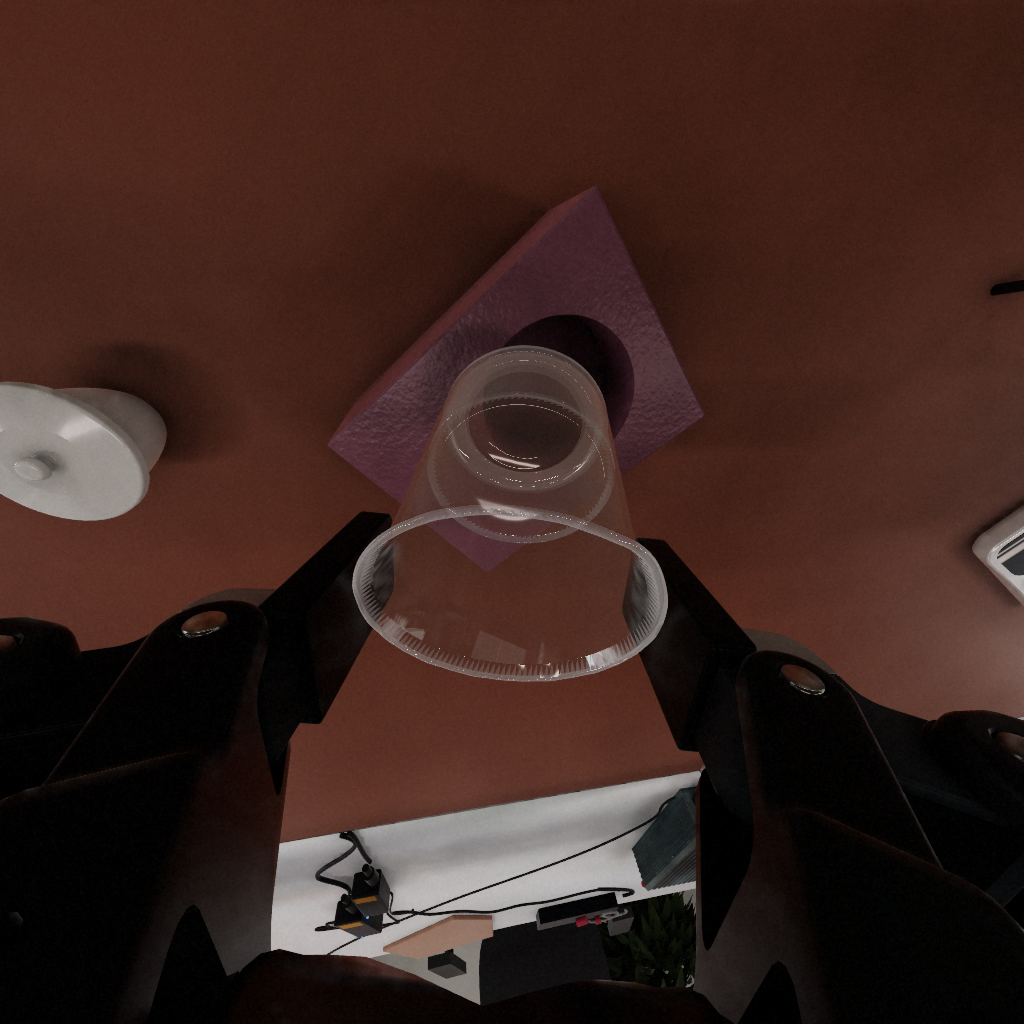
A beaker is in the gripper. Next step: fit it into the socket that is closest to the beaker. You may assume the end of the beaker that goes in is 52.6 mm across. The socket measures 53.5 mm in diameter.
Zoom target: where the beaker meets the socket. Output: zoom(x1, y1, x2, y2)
zoom(340, 220, 770, 650)
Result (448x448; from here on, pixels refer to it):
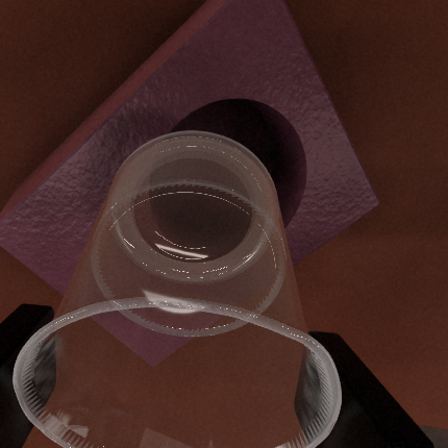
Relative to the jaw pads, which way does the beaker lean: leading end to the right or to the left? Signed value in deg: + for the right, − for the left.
1
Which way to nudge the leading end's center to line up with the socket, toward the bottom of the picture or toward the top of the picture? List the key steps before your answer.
Leading end at [192, 212], socket at [229, 189]
Gap along the axis ≈ 8.0 mm
Pushed straight in, it lands at [188, 204]
Its miss has a component of 13.6 px toward the bottom of the picture
Scale that way ≈ 2.96 px/mm
Offset = 13.6 / 2.96 = 4.6 mm
=> Up
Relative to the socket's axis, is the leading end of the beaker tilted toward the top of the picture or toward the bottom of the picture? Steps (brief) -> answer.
Leading end at [192, 212]
50 mm back along its center line: [181, 329]
If it were straight, that would be at [235, 296]
The difference has a component of 33.9 px toward the bottom of the picture
At about 3.78 px/mm, that's 33.9 / 3.78 = 9.0 mm
Its tail end leans asin(9.0 / 50) = 10° that way, so its leading end points toward the top of the picture
=> Up
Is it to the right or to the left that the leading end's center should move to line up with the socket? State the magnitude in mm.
13.8 mm right
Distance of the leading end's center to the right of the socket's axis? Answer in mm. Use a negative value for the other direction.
-13.8
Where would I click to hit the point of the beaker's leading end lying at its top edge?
[193, 128]
